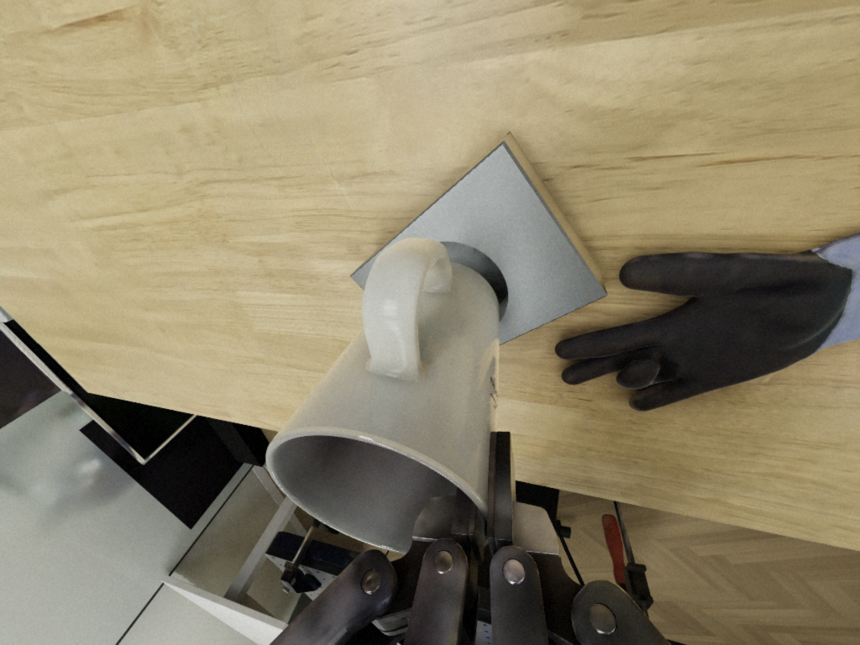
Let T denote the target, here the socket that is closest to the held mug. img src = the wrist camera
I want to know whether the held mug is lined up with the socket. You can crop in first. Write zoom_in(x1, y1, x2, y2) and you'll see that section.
zoom_in(210, 250, 580, 620)
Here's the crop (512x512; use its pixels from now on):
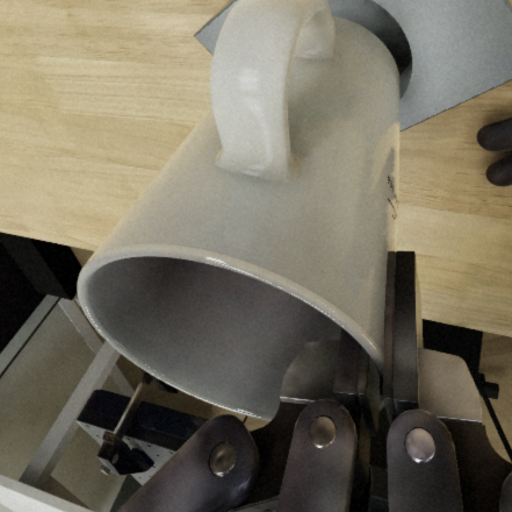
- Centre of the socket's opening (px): [332, 62]
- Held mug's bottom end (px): [327, 79]
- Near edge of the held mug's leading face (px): [352, 19]
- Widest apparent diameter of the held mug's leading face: 143 px
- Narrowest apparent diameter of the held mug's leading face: 116 px
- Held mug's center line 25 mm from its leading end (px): [315, 110]
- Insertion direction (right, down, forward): [0.27, -0.57, 0.78]
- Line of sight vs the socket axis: 33°
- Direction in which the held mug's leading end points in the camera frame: [0.24, -0.59, 0.77]
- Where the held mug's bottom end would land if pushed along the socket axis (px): [327, 77]
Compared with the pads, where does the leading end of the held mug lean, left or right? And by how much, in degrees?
4° right
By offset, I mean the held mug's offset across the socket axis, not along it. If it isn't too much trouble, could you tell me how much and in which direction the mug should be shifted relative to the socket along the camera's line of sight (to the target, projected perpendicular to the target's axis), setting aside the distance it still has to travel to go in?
8.6 mm toward the camera
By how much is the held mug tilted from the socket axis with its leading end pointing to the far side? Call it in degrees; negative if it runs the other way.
-1
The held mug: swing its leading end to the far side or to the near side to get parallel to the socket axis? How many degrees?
1° to the far side
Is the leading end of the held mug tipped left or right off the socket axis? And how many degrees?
2° left
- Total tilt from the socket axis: 2°
